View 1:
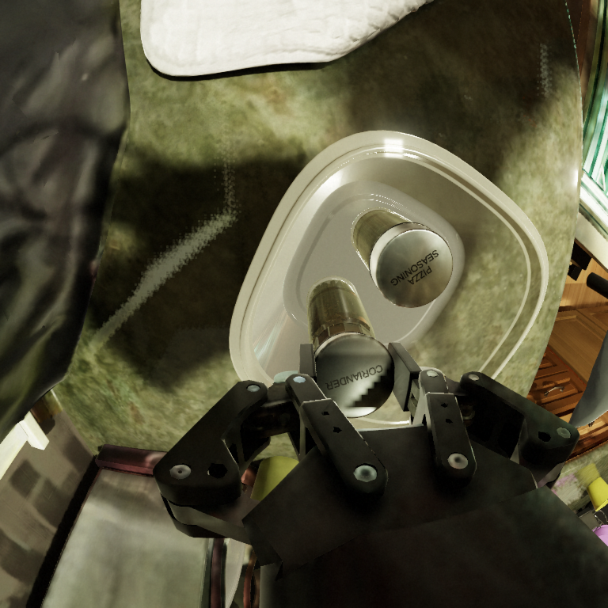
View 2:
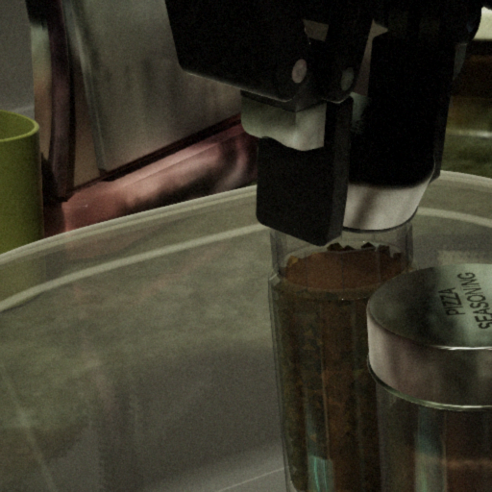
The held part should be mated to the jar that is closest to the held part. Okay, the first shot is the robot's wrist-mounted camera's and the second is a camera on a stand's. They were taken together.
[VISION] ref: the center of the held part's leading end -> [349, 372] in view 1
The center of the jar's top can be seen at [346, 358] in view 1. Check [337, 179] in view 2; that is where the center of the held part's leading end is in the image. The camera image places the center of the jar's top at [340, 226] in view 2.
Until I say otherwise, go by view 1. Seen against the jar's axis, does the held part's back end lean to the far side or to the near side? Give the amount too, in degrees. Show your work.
Leading end at [349, 372]
10 mm back along its center line: [352, 375]
If it were straight, that would be at [352, 384]
The difference has a component of 6.8 px to the near side
At about 1.47 px/mm, that's 6.8 / 1.47 = 4.6 mm
Its back end leans asin(4.6 / 10) = 27° that way, so its leading end points to the far side
=> 27 degrees to the near side
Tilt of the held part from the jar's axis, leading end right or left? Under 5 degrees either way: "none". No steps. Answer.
left
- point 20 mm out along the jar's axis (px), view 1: [351, 380]
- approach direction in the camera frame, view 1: [-0.02, -0.43, 0.90]
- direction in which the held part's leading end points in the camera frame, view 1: [-0.02, 0.06, 1.00]
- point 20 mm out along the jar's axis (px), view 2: [335, 154]
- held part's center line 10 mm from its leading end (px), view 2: [350, 148]
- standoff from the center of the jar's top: 13.4 mm
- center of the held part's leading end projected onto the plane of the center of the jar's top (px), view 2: [340, 226]
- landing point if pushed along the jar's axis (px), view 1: [346, 358]
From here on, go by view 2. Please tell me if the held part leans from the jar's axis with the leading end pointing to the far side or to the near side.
far side
